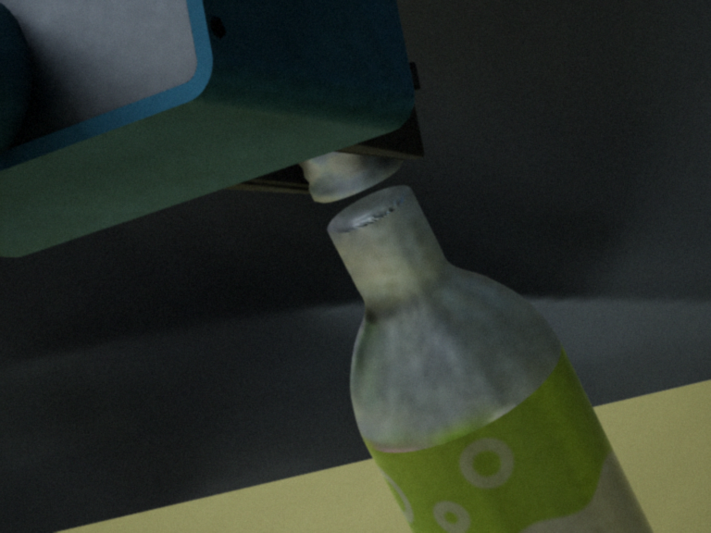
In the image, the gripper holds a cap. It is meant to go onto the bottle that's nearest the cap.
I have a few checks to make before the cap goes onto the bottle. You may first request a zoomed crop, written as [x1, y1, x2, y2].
[290, 110, 440, 260]
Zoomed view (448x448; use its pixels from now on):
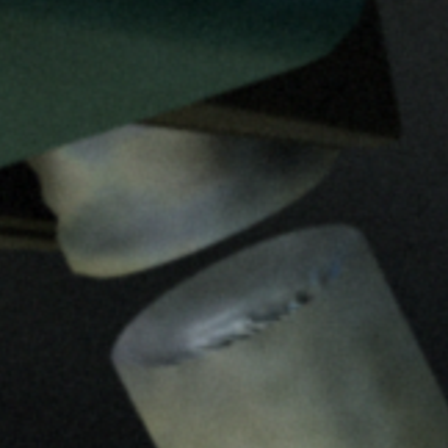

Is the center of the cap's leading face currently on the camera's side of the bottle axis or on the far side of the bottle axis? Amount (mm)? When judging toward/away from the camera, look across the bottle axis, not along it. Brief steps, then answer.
Lower end at (209, 218), bottle at (237, 298)
Gap along the axis ≈ 3.8 mm
Pushed straight on, it lands at (226, 251)
Its miss has a component of 46.2 px away from the camera
Scale that way ≈ 3.04 px/mm
Offset = 46.2 / 3.04 = 15.2 mm
Final answer: far side, 15.2 mm

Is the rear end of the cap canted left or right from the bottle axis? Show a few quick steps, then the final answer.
Lower end at (209, 218)
10 mm back along its center line: (168, 127)
If it were straight, that would be at (165, 131)
The difference has a component of 4.8 px right
At about 10.21 px/mm, that's 4.8 / 10.21 = 0.5 mm
Its rear end leans asin(0.5 / 10) = 3° that way, so its lower end points left
Final answer: right
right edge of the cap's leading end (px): (343, 157)
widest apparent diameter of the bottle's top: 280 px
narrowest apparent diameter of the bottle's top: 84 px
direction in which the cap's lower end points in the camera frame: [0.41, 0.89, 0.21]
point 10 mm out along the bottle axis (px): (192, 209)
